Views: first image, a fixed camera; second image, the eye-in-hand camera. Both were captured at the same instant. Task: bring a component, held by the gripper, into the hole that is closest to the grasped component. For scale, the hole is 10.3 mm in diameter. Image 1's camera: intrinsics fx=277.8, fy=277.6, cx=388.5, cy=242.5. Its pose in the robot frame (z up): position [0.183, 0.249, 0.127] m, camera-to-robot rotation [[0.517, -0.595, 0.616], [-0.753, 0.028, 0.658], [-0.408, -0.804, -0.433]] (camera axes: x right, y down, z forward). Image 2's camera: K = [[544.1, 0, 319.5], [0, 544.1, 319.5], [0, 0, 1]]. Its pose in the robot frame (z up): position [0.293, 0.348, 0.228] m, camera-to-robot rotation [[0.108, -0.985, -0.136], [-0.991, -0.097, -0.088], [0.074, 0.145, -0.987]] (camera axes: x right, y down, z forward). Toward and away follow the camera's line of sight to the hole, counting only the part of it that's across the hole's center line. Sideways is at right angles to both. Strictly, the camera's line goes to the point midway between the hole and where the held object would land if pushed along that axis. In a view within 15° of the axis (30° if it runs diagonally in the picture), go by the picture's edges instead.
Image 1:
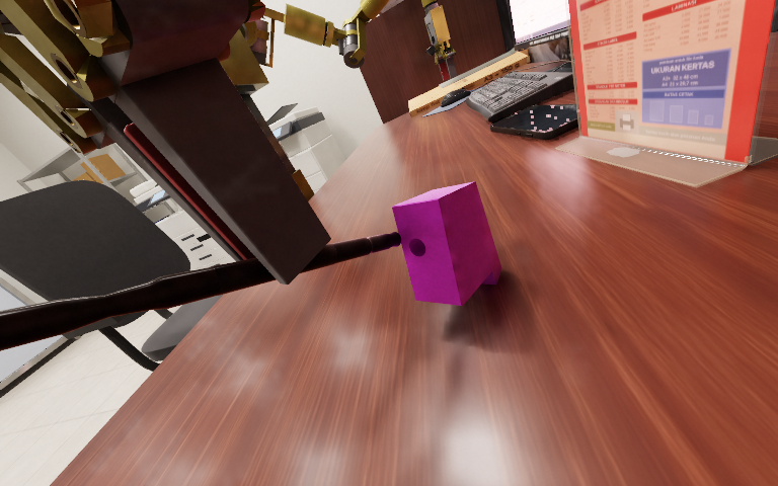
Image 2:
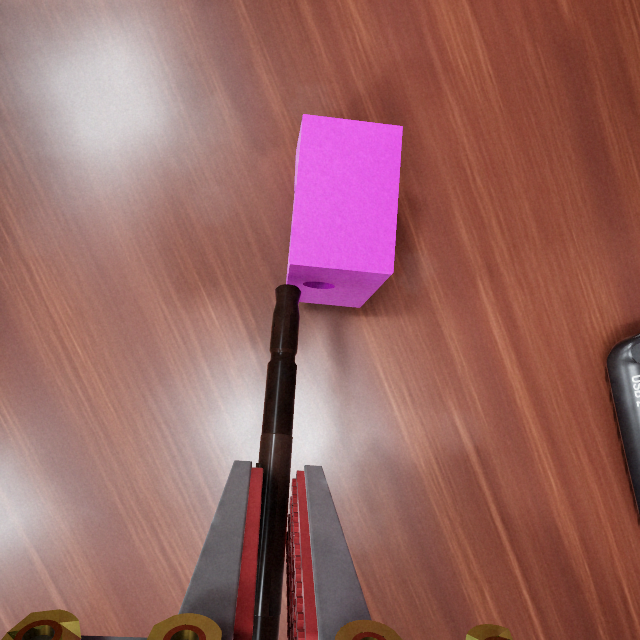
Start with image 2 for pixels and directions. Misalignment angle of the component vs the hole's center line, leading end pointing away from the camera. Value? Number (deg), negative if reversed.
10.8
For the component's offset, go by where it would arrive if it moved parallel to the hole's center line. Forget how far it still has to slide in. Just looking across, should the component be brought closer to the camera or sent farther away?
farther away
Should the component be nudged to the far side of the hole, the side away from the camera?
Yes
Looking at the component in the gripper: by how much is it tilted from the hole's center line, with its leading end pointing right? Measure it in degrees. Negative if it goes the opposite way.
-1.2
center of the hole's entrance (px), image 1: (417, 247)
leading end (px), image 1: (396, 239)
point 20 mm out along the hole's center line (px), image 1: (394, 262)
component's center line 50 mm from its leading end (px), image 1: (319, 256)
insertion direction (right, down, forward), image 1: [0.61, -0.34, 0.71]
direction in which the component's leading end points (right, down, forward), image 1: [0.64, -0.16, 0.75]
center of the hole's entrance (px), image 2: (318, 285)
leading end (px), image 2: (288, 288)
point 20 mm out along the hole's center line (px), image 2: (313, 347)
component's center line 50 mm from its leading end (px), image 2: (275, 456)
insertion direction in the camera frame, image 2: [0.08, -0.98, 0.15]
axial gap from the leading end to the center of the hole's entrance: 3 mm
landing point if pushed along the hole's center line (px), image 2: (289, 277)
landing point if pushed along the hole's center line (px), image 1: (400, 236)
